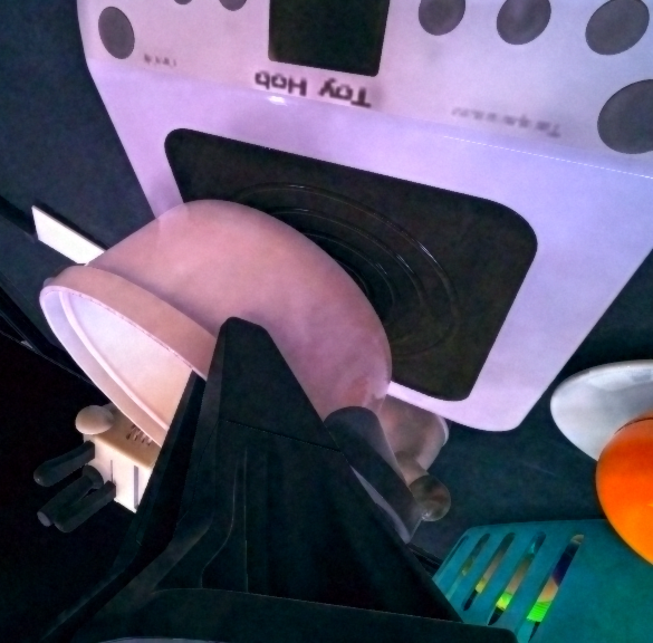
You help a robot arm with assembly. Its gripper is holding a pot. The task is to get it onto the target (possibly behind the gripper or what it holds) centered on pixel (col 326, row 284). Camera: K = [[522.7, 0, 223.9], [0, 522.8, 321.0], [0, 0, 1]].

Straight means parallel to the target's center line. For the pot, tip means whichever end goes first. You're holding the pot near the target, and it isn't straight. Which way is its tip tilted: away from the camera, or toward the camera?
away

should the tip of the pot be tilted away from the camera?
no

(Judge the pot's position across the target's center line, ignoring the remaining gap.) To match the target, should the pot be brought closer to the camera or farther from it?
Closer

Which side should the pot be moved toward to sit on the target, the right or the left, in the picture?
right

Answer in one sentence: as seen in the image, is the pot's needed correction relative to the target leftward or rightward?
Its needed correction is rightward.

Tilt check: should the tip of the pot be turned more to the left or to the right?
left

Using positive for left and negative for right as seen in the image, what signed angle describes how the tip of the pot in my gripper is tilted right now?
-8°

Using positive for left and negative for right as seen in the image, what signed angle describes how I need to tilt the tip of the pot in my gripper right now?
8°
